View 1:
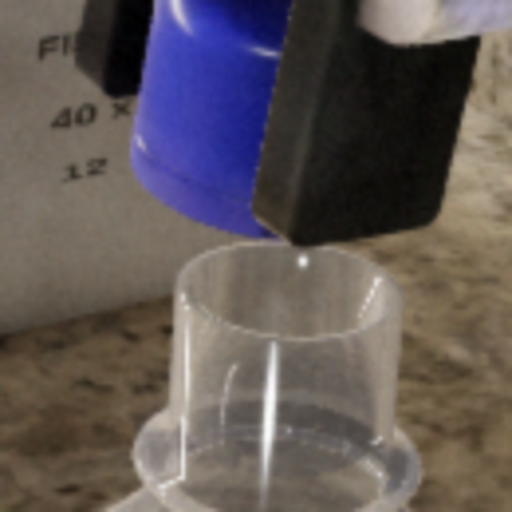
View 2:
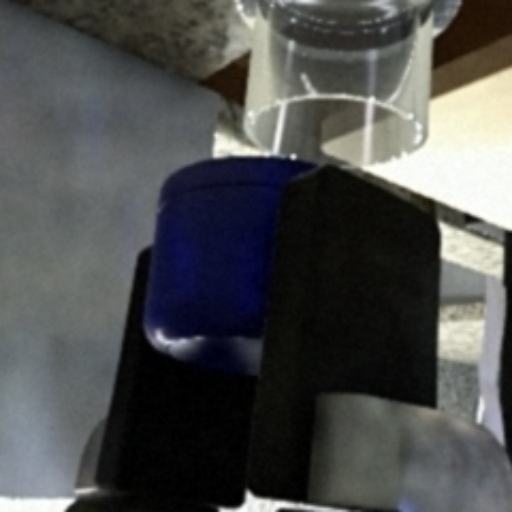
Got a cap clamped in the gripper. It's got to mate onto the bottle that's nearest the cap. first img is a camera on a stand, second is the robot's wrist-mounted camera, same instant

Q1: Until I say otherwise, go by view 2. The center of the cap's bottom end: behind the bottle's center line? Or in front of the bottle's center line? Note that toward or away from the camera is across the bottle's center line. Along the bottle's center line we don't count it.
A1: behind
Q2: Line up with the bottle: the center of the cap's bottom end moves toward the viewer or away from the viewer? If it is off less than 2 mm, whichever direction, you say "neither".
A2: toward
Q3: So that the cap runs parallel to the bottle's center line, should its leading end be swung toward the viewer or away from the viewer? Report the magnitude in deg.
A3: toward, 6°
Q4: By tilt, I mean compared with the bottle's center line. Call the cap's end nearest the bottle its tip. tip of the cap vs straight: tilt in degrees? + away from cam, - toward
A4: +6°
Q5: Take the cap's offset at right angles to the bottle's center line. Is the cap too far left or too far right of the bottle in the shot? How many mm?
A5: Left, 8.6 mm
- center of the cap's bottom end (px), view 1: [265, 175]
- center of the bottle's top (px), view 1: [290, 291]
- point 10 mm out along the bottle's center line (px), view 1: [296, 208]
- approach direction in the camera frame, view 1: [-0.08, 0.90, 0.44]
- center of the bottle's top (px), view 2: [334, 133]
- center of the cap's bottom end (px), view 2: [266, 204]
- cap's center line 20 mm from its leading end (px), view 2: [254, 341]
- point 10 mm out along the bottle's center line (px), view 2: [328, 202]
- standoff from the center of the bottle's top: 9.2 mm
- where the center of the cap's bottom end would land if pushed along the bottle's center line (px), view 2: [272, 145]
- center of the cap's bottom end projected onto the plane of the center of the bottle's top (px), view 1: [260, 250]
